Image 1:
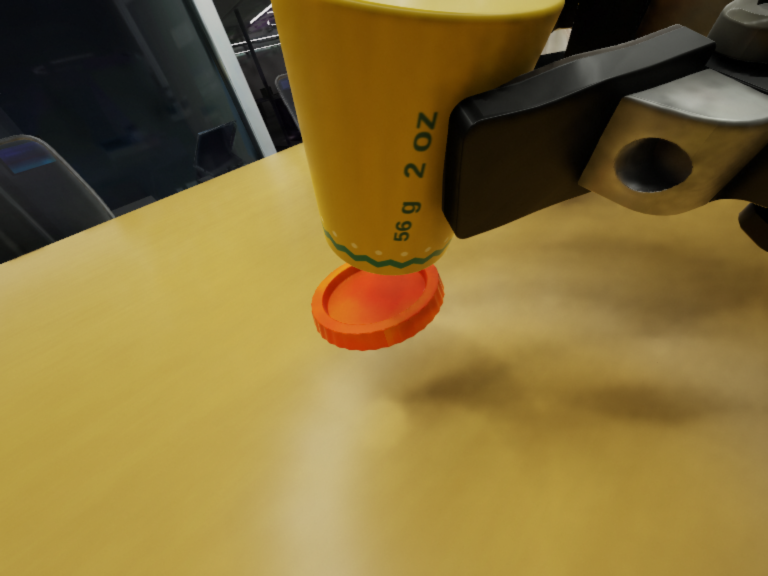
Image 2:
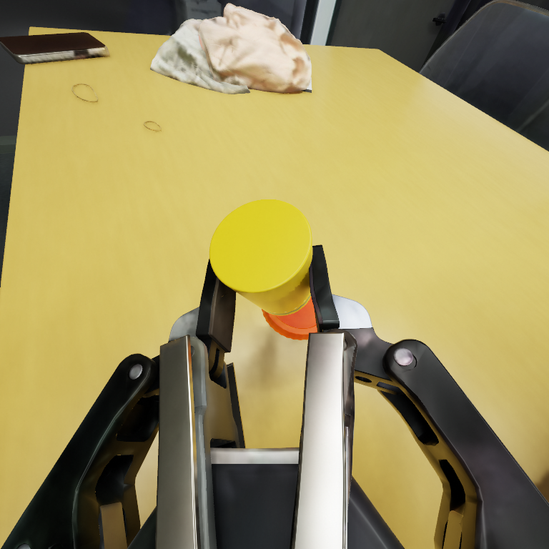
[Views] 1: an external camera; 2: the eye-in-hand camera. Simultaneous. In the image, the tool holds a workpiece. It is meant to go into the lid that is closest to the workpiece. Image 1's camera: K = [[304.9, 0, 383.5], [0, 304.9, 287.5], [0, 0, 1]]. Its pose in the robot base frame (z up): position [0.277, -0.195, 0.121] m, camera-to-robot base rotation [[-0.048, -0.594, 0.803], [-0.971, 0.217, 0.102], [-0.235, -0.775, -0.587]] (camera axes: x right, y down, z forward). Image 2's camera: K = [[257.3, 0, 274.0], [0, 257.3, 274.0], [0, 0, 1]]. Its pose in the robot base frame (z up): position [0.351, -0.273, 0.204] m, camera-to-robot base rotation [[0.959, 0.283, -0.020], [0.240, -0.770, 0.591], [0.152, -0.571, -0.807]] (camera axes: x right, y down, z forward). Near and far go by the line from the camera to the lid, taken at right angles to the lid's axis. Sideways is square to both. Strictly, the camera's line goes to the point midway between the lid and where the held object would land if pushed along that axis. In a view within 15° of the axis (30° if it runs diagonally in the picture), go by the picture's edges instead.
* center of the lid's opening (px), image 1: [373, 285]
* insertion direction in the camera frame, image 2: [-0.15, 0.57, 0.81]
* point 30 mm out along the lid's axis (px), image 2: [310, 275]
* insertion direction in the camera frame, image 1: [0.23, 0.77, 0.59]
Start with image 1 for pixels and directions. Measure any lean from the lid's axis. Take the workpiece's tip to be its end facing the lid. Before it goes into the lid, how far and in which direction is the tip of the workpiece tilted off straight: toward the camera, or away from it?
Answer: 20° away from the camera
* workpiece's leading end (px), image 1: [387, 226]
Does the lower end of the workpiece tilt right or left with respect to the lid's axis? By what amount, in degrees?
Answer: left, 14°
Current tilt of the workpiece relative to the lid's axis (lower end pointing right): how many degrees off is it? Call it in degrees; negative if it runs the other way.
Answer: -14
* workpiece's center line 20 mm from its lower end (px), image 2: [274, 271]
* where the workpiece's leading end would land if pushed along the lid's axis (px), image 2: [275, 308]
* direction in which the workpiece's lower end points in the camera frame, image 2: [0.23, 0.39, 0.89]
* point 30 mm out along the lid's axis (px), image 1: [348, 209]
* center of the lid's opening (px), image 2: [299, 300]
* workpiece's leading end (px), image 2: [282, 285]
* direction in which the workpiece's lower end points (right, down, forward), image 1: [-0.07, 0.58, 0.81]
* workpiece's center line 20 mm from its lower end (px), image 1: [395, 158]
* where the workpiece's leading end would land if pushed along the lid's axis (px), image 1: [407, 303]
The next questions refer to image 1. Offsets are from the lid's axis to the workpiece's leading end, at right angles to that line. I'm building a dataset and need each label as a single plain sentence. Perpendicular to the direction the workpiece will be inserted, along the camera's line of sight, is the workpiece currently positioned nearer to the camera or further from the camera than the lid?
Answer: It is positioned nearer to the camera.
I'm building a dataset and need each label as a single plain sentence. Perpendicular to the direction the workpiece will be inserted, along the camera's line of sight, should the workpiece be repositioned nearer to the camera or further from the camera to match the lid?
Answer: It should be repositioned further from the camera.
